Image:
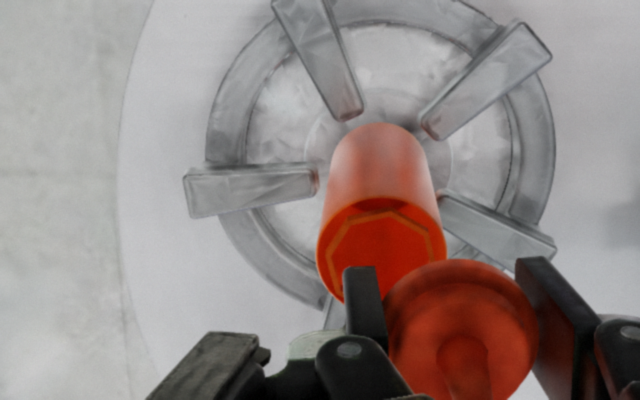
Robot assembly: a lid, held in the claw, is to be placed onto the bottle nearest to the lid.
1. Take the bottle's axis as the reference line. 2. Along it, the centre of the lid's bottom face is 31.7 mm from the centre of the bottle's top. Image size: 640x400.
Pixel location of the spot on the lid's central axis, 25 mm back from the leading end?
(477, 392)
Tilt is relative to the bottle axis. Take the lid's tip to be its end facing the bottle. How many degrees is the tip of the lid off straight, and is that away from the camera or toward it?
2°, away from the camera
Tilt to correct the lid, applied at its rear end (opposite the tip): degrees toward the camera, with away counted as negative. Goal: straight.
-2°
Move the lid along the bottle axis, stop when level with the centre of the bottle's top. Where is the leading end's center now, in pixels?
(438, 271)
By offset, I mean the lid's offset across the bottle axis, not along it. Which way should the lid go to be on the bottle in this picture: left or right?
left
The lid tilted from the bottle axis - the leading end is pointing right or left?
left
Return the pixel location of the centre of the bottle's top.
(381, 264)
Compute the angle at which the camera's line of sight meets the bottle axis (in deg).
24°
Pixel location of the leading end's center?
(453, 331)
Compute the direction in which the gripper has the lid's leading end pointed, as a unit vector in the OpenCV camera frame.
[0.00, -0.28, 0.96]
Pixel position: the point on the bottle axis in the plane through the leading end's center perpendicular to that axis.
(385, 323)
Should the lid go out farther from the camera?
No
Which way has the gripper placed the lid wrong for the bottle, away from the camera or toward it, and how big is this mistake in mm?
Away from the camera, 4.3 mm.
